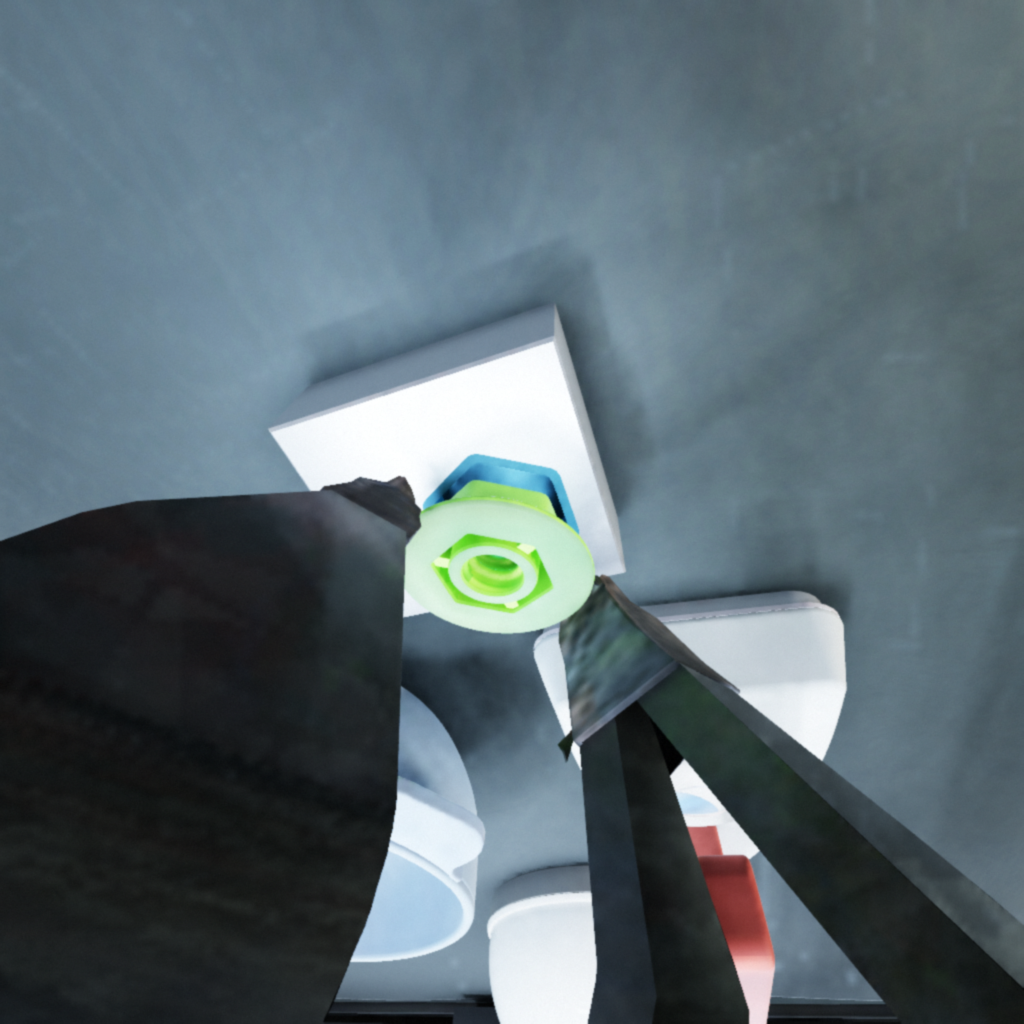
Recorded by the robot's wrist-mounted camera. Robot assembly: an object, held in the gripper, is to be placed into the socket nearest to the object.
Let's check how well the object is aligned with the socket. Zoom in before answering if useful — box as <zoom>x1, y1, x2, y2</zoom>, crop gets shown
<zoom>370, 390, 600, 620</zoom>
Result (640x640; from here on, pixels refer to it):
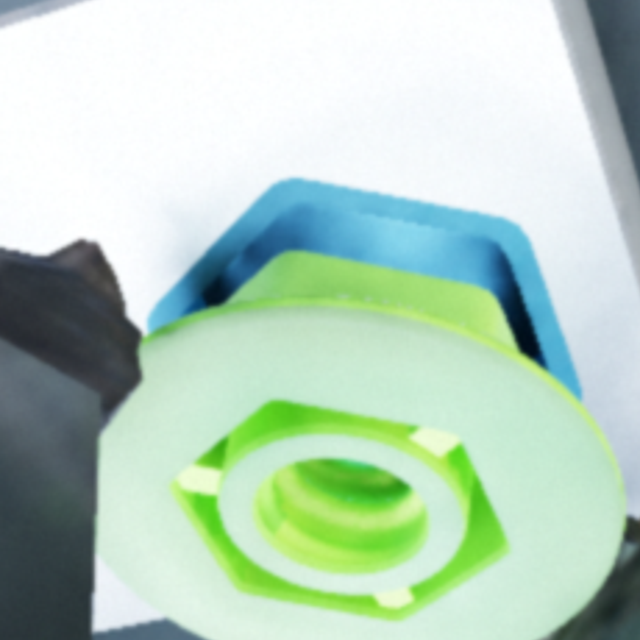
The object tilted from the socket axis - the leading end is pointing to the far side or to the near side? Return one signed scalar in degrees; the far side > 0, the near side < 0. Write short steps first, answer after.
If it were straight, the object would be seen about 39° from end-on
It's seen about 46° from end-on
Its tail end leans 46 - 39 = 7° to the far side, so its leading end points to the near side
=> -7
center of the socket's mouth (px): [365, 362]
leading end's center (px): [361, 389]
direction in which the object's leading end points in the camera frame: [0.10, -0.68, 0.73]
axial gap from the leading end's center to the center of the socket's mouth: 2.9 mm
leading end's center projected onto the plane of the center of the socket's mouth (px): [364, 365]
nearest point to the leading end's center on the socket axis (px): [362, 387]
